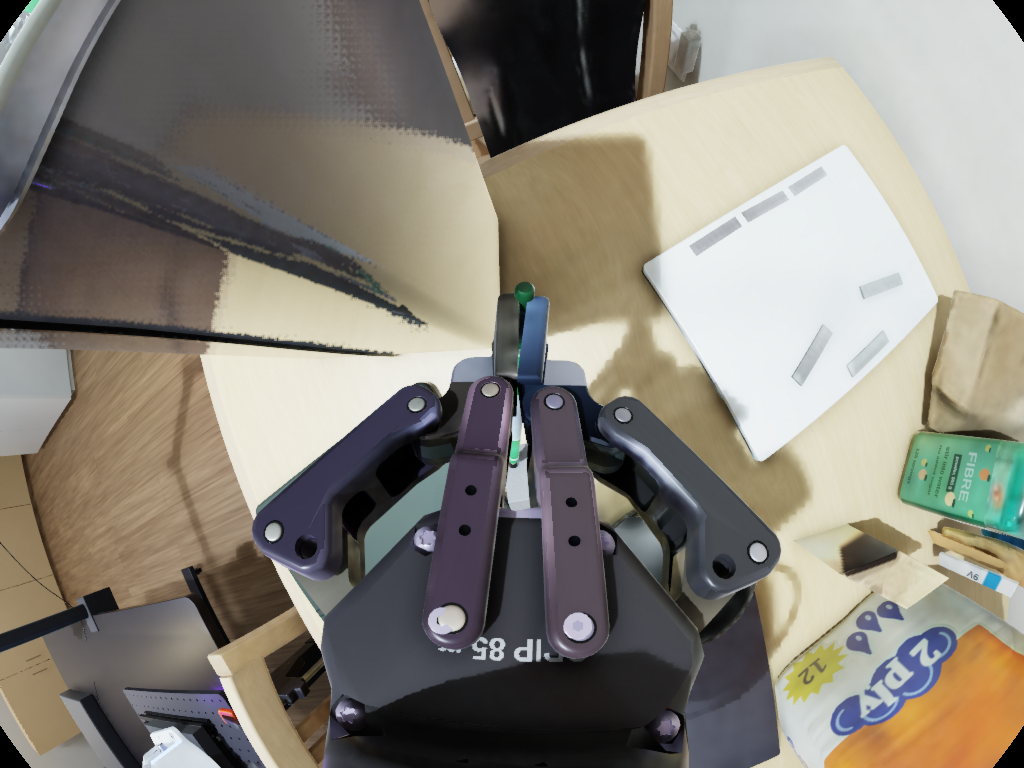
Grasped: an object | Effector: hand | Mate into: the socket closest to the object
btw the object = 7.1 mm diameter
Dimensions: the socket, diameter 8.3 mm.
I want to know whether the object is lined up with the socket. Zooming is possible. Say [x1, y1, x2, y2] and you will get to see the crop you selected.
[460, 430, 560, 530]
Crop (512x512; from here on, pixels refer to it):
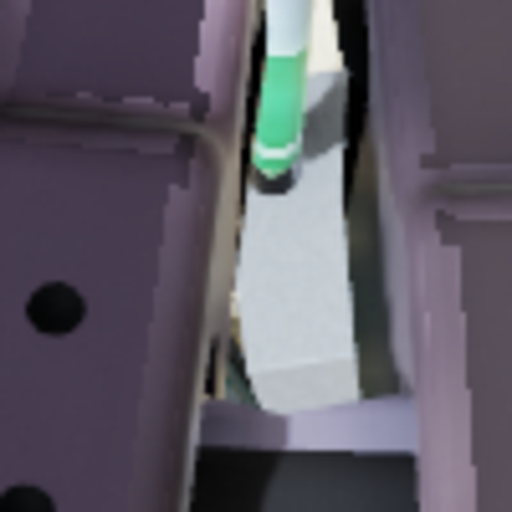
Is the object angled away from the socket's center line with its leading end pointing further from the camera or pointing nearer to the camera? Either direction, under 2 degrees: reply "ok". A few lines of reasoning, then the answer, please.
If it were straight, the object would be seen about 24° from end-on
It's seen about 17° from end-on
Its rear end leans 24 - 17 = 7° nearer to the camera, so its leading end points further from the camera
So: further
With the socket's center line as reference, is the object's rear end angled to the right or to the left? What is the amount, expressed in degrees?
6 degrees right
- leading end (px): x=271, y=172
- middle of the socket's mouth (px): x=273, y=168
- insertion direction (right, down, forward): [0.11, 0.55, 0.83]
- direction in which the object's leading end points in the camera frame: [-0.02, 0.47, 0.88]
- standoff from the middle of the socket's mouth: 3.0 mm
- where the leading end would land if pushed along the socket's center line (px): x=274, y=180
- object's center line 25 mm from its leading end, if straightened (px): x=250, y=98
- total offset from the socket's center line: 1.9 mm
